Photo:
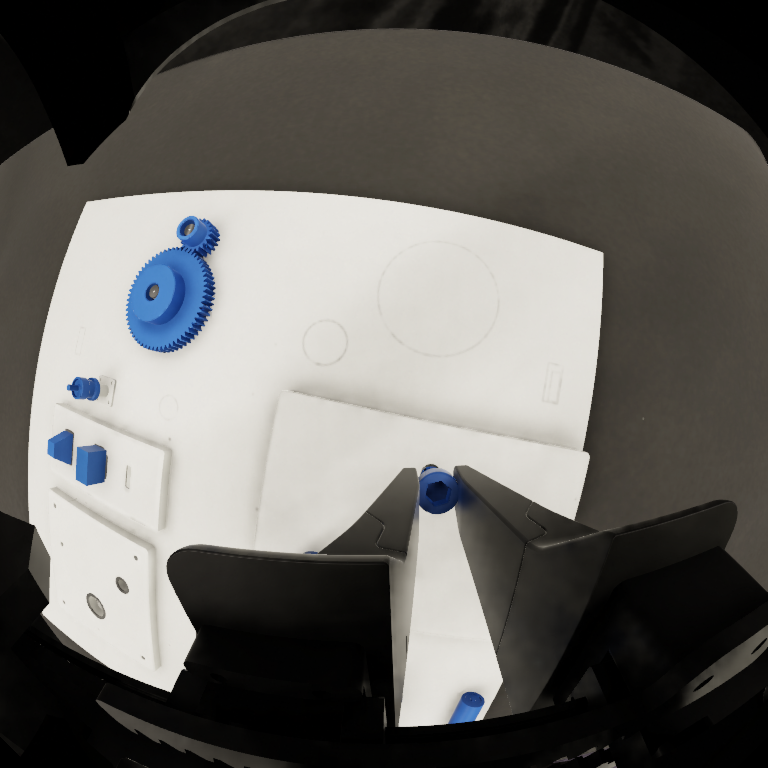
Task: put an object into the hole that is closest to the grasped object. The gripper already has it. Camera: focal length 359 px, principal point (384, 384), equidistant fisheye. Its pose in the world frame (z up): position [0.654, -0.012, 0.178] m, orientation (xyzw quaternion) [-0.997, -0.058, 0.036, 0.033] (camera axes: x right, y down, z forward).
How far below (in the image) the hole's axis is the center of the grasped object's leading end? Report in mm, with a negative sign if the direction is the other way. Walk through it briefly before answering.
Leading end at (430, 477), hole at (430, 474)
Gap along the axis ≈ 28.2 mm
Pushed straight in, it lands at (426, 465)
Its miss has a component of 9.0 px up in the image
Scale that way ≈ 2.21 px/mm
Offset = 9.0 / 2.21 = 4.1 mm
Answer: -4.1
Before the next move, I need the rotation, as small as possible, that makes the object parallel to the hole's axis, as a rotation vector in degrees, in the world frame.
[1, 0, 0]
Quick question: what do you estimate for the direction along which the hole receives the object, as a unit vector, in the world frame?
[0.00, 0.00, -1.00]
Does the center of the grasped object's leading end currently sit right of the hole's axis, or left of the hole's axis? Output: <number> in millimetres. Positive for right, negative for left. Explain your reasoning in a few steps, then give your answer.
Leading end at (430, 477), hole at (430, 474)
Gap along the axis ≈ 28.2 mm
Pushed straight in, it lands at (426, 465)
Its miss has a component of 3.9 px left
Scale that way ≈ 2.25 px/mm
Offset = 3.9 / 2.25 = 1.7 mm
Answer: -1.7
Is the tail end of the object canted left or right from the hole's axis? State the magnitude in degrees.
Right, 1 degree
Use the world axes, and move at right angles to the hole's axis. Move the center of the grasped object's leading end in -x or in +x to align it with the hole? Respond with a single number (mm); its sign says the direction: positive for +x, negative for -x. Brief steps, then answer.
Move right ≈ 1.7 mm, along [0.99, 0.12, 0.00]
Move down in the image ≈ 4.1 mm, along [0.12, -0.99, 0.00]
x: 1.7 × 0.99 + 4.1 × 0.12 = 2.2 mm
Answer: 2.2
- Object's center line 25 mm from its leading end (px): (436, 490)
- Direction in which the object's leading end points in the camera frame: [0.06, 0.09, 0.99]
